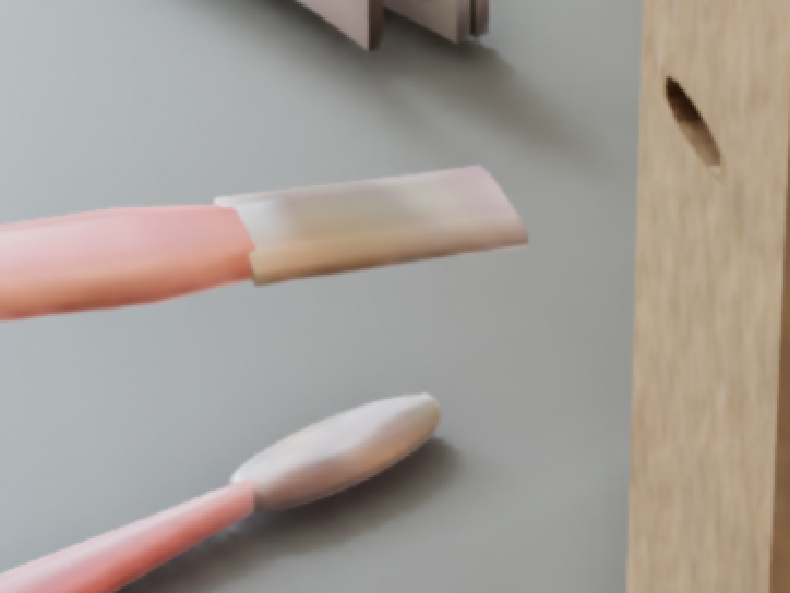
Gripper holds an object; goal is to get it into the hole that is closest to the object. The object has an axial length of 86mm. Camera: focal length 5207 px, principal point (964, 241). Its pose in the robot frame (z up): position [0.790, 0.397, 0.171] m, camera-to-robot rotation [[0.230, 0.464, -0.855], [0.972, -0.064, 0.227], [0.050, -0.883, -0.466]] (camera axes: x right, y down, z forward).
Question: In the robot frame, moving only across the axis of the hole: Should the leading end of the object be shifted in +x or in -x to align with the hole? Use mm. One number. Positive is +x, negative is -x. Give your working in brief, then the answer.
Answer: Move down in the image ≈ -3.1 mm, along [0.47, 0.06, -0.88]
Move away from the camera ≈ 2.1 mm, along [-0.88, -0.10, -0.47]
x: -3.1 × 0.47 + 2.1 × -0.88 = -3.3 mm
Final answer: -3.3
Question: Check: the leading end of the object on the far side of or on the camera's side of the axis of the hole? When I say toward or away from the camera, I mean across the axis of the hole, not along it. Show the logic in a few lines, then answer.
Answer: Leading end at (504, 205), hole at (692, 124)
Gap along the axis ≈ 11.4 mm
Pushed straight in, it lands at (710, 180)
Its miss has a component of 11.0 px towards the camera
Scale that way ≈ 5.23 px/mm
Offset = 11.0 / 5.23 = 2.1 mm
Final answer: Camera's side
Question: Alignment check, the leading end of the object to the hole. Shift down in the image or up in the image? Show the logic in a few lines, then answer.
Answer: Leading end at (504, 205), hole at (692, 124)
Gap along the axis ≈ 11.4 mm
Pushed straight in, it lands at (710, 180)
Its miss has a component of 57.8 px down in the image
Scale that way ≈ 18.61 px/mm
Offset = 57.8 / 18.61 = 3.1 mm
Final answer: Up
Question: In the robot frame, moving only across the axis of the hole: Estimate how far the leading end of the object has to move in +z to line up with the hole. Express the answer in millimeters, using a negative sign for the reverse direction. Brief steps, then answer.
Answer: Move down in the image ≈ -3.1 mm, along [0.47, 0.06, -0.88]
Move away from the camera ≈ 2.1 mm, along [-0.88, -0.10, -0.47]
z: -3.1 × -0.88 + 2.1 × -0.47 = 1.7 mm
Final answer: +1.7
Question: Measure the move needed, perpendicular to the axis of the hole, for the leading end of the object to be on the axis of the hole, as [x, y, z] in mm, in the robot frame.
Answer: [-3.3, -0.4, 1.7]
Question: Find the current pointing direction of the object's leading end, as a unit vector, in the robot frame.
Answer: [-0.14, 0.99, 0.00]
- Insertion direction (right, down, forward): [0.94, -0.12, 0.33]
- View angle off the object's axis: 75°
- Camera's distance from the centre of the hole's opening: 28.1 cm
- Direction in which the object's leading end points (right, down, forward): [0.93, -0.13, 0.34]
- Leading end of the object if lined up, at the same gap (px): (487, 148)
